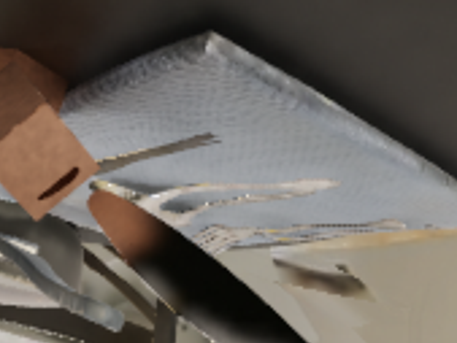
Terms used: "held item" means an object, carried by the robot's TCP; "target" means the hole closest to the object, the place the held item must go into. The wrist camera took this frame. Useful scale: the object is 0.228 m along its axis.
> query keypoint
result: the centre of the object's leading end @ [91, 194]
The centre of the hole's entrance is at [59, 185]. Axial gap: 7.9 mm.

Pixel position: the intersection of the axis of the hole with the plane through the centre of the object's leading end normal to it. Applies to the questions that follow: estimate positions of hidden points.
[65, 194]

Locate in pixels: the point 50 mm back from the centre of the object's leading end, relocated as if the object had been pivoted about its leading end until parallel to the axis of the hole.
[145, 268]

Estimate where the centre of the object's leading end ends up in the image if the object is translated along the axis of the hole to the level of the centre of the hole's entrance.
[85, 185]

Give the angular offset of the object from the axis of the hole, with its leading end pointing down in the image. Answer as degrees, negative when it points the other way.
3.9

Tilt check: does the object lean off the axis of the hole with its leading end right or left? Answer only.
left

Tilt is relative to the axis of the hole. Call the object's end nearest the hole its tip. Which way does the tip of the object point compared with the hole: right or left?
Left

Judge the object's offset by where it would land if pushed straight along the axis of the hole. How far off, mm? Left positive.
-9.5 mm

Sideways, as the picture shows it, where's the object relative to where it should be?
Too far right

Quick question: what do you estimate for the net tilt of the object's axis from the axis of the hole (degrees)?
7.2°
